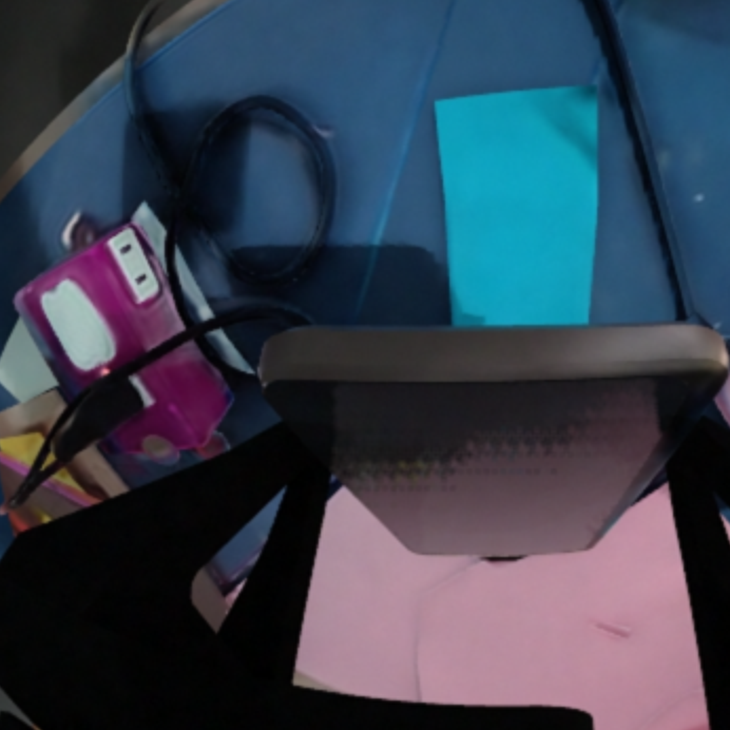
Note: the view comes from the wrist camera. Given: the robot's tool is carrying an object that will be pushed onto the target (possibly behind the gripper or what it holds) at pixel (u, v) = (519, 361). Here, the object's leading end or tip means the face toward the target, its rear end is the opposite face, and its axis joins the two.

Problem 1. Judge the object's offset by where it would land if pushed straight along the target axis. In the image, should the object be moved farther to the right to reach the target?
Yes

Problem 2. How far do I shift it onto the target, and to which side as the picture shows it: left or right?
8 mm to the right

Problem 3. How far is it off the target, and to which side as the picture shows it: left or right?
8 mm to the left

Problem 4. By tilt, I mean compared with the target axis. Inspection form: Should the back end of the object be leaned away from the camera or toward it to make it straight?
The back end should be leaned 27.8° toward the camera.

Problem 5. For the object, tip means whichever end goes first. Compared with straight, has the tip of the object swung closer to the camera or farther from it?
closer

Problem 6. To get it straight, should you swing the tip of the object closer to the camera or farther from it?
farther
